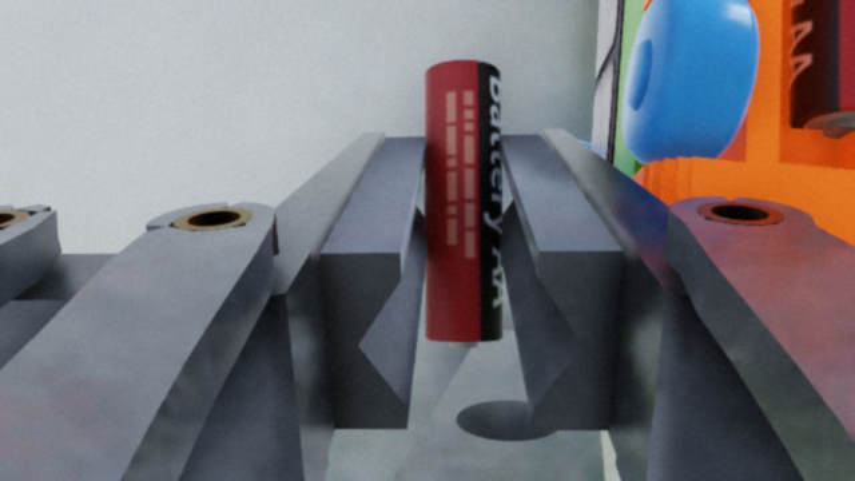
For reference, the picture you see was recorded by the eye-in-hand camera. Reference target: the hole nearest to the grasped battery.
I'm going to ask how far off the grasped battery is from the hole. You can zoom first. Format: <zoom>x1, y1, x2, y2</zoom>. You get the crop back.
<zoom>250, 20, 710, 480</zoom>
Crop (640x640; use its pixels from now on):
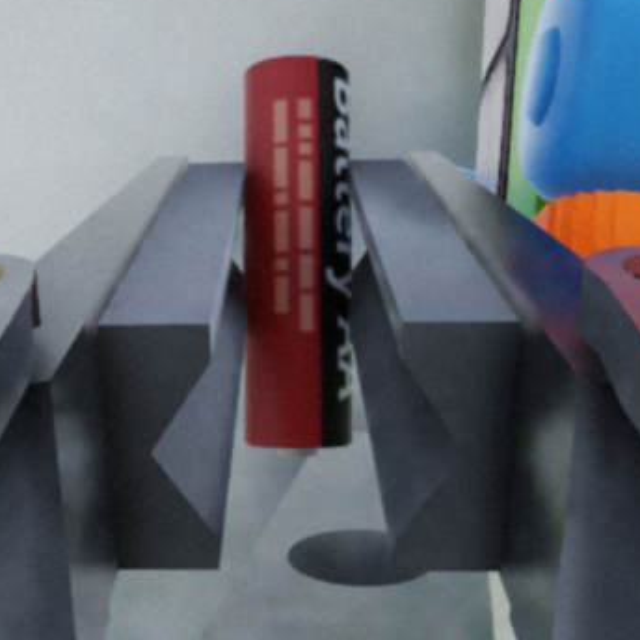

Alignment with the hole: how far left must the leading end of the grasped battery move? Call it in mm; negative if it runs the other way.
-7.7

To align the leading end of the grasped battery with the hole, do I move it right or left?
right

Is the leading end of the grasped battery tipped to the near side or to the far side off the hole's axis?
near side

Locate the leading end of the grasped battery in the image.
(298, 455)

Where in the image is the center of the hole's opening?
(361, 555)

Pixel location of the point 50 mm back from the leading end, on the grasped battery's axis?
(295, 72)

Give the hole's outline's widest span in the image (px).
149 px

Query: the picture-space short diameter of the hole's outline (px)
57 px

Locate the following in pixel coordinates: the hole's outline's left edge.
(287, 555)

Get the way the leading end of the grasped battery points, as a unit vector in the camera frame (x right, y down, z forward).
[0.00, 1.00, -0.09]

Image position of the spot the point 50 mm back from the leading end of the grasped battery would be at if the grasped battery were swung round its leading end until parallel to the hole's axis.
(290, 52)

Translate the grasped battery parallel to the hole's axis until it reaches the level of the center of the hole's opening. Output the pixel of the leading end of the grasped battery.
(300, 554)
